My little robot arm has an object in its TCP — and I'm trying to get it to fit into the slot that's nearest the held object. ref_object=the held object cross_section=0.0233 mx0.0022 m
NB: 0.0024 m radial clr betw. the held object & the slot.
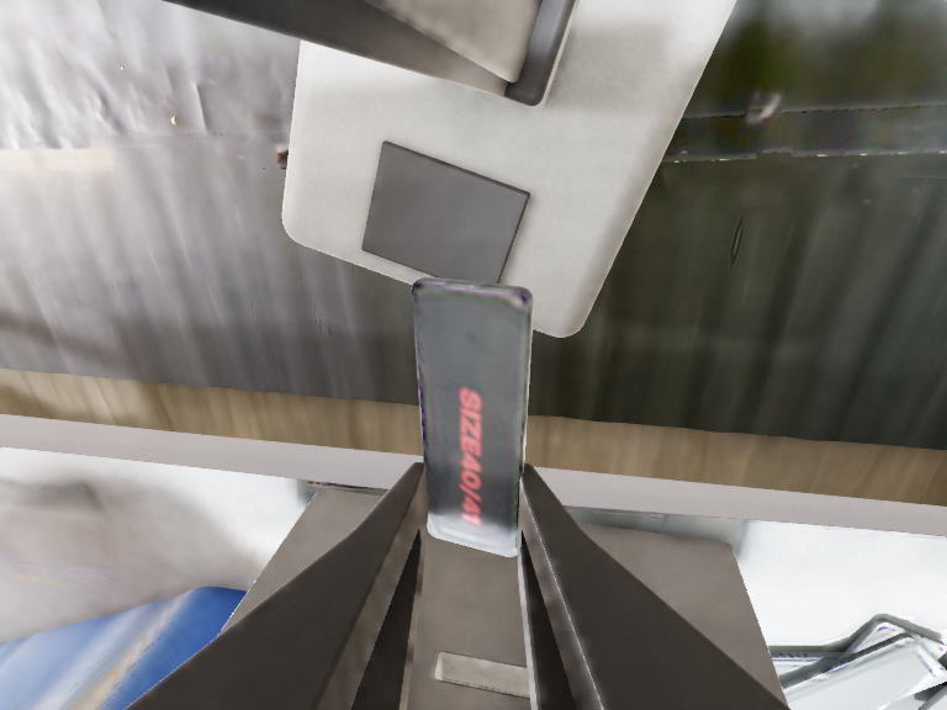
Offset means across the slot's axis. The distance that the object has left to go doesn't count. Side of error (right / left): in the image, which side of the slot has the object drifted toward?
Left
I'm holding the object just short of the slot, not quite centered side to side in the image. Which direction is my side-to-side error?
Leftward.
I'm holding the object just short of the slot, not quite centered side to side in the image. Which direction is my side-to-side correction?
Rightward.
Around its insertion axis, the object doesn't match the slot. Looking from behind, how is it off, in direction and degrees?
Clockwise by 7°
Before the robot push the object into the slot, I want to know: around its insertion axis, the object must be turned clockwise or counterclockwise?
Counterclockwise
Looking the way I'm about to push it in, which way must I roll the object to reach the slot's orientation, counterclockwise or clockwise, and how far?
Counterclockwise, 7°.
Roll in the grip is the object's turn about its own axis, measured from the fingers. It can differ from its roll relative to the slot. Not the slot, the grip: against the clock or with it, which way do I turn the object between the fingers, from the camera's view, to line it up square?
against
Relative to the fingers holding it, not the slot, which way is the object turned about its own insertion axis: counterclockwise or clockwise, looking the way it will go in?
Clockwise
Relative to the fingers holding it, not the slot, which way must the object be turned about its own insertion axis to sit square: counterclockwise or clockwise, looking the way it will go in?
Counterclockwise
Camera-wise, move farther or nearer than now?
Nearer
